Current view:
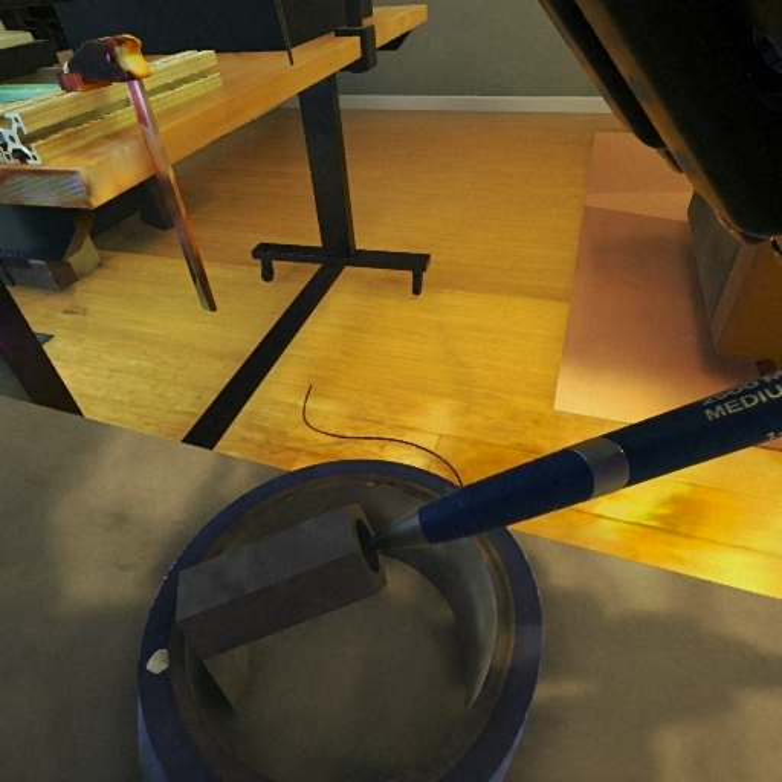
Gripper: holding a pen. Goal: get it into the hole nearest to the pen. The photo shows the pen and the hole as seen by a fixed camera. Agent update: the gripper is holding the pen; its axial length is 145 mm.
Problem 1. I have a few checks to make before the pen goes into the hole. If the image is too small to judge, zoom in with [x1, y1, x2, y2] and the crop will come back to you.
[300, 430, 510, 640]
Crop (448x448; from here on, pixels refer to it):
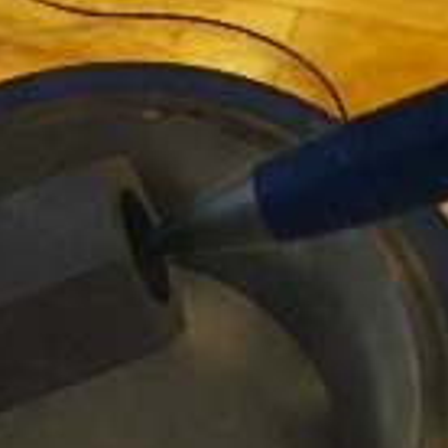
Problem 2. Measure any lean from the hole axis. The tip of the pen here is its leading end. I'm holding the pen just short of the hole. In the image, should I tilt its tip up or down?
Down
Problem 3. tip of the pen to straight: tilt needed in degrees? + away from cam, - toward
-14°
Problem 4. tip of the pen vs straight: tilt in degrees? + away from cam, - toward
+14°
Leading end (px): [157, 242]
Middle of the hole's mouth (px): [145, 246]
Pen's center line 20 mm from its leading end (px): [325, 184]
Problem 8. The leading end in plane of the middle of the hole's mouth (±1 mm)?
Yes
